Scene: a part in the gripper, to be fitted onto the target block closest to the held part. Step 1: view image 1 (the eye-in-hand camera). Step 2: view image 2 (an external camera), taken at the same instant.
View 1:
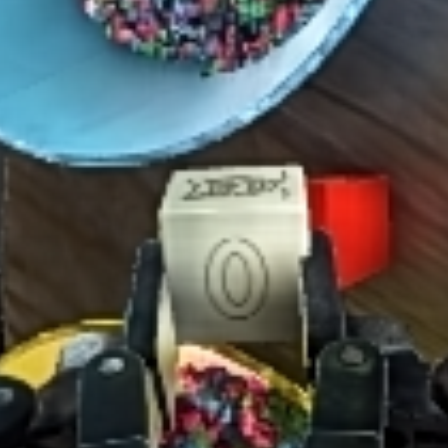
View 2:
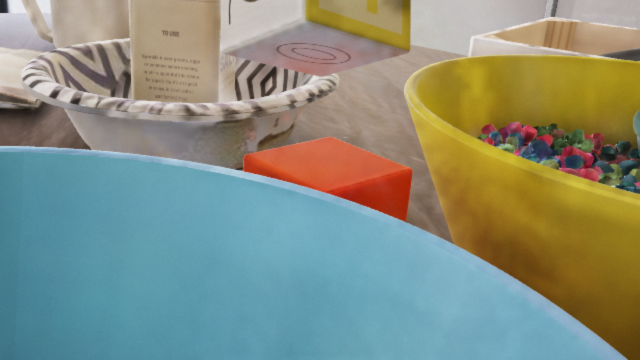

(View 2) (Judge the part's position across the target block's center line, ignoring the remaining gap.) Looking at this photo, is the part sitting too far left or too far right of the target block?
It's sitting too far left.
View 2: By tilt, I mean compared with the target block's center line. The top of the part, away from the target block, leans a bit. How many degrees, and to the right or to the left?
3° to the left
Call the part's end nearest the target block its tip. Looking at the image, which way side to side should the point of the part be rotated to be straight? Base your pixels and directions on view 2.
Left
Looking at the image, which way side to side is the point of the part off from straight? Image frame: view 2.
Right
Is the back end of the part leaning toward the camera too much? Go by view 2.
No
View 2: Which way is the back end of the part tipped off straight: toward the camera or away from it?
The back end is tipped away from the camera.
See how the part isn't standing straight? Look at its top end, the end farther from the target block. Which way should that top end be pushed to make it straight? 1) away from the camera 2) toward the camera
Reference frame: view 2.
2
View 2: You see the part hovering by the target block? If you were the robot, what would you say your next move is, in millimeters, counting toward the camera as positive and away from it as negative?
-2.6 mm
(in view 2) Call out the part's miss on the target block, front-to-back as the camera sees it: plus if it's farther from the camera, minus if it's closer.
-2.6 mm
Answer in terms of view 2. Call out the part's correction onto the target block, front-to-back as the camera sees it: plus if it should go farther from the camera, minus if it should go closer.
+2.6 mm
